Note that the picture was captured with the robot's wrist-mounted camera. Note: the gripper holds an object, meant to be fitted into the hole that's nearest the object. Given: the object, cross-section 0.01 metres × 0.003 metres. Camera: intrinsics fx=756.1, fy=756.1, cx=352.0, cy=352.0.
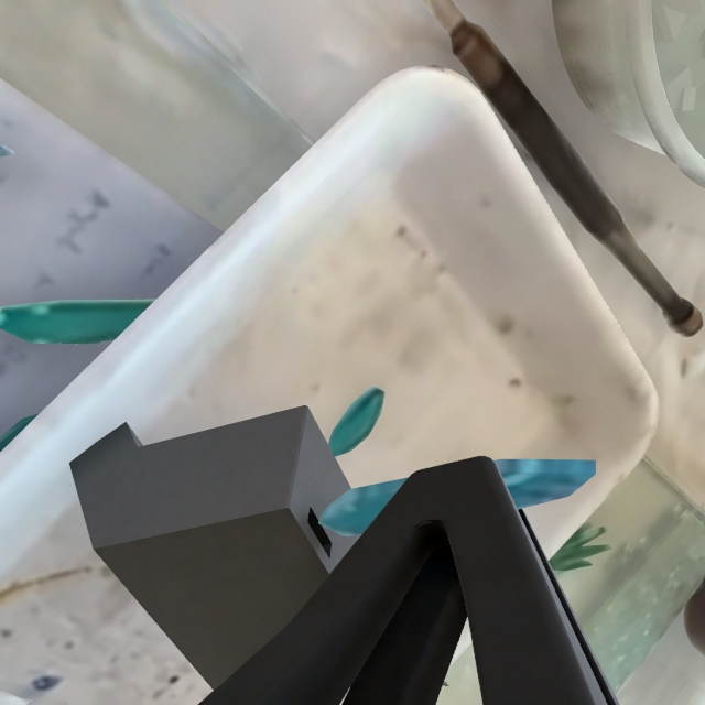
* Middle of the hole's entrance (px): (320, 532)
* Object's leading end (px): (322, 520)
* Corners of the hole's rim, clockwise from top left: (310, 505), (331, 543), (329, 559), (307, 521)
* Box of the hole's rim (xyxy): [307, 505, 331, 559]
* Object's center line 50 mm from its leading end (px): (590, 470)
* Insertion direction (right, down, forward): [-0.93, 0.25, 0.27]
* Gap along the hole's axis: 1.8 mm
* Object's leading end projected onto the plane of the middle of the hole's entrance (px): (313, 521)
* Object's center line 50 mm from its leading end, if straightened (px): (597, 463)
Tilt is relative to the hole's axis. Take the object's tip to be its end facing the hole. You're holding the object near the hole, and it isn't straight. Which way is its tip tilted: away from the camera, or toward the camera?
away
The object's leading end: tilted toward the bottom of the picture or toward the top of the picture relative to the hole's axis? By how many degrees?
Up, 1°
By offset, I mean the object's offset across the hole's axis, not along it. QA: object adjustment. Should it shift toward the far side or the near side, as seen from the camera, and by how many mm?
Far side, 2.3 mm
